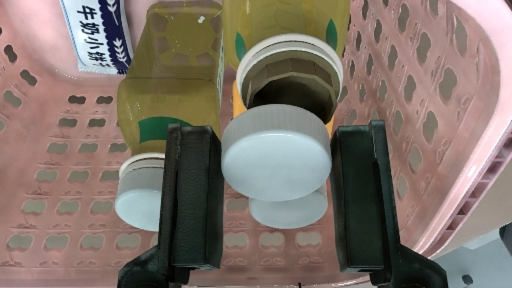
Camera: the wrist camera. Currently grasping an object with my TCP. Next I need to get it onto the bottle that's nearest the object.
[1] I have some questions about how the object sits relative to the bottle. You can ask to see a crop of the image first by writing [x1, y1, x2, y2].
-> [160, 0, 370, 210]
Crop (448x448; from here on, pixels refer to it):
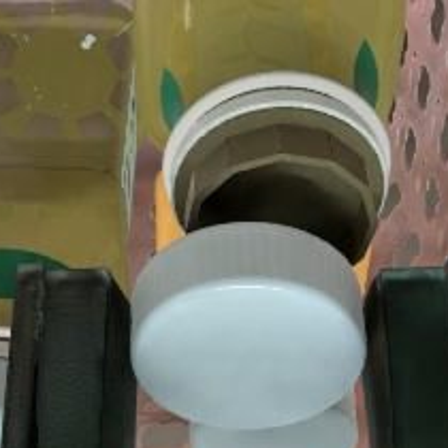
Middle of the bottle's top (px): (281, 230)
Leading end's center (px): (246, 306)
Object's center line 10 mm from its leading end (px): (247, 352)
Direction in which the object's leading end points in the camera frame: [0.01, -0.73, 0.68]
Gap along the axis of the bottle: 11.1 mm
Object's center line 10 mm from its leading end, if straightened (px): (248, 352)
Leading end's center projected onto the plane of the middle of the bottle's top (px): (243, 260)
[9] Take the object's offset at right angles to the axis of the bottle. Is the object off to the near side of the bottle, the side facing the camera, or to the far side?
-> far
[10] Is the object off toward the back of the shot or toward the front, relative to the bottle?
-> Toward the back
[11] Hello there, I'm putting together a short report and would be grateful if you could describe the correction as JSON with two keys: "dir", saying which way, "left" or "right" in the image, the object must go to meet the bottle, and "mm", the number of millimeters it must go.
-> {"dir": "right", "mm": 7.0}
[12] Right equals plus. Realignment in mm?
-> 7.0 mm
